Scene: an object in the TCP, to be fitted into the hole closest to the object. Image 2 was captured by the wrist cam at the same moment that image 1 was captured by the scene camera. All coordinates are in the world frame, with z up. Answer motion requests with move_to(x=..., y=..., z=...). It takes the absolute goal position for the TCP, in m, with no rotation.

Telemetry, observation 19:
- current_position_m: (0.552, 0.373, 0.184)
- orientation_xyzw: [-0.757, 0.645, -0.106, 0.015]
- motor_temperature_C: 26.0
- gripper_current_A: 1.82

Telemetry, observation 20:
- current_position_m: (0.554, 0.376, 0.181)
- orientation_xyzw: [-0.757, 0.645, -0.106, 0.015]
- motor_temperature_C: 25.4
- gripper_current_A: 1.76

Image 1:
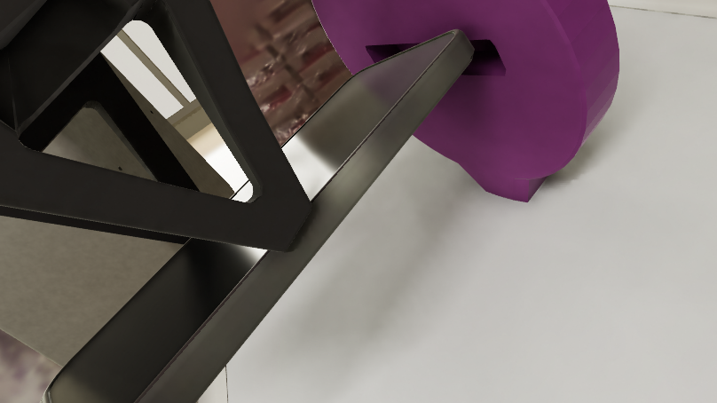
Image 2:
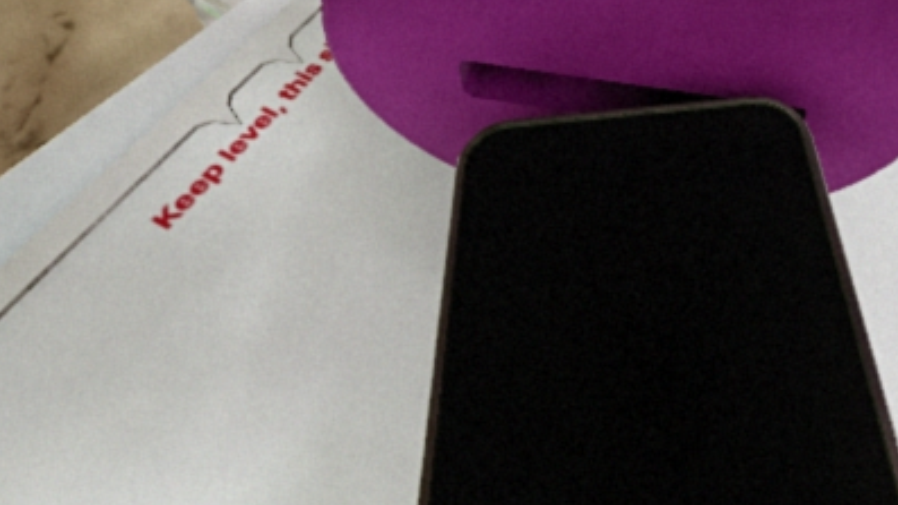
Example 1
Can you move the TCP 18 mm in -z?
move_to(x=0.554, y=0.376, z=0.163)

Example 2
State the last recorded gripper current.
1.76 A
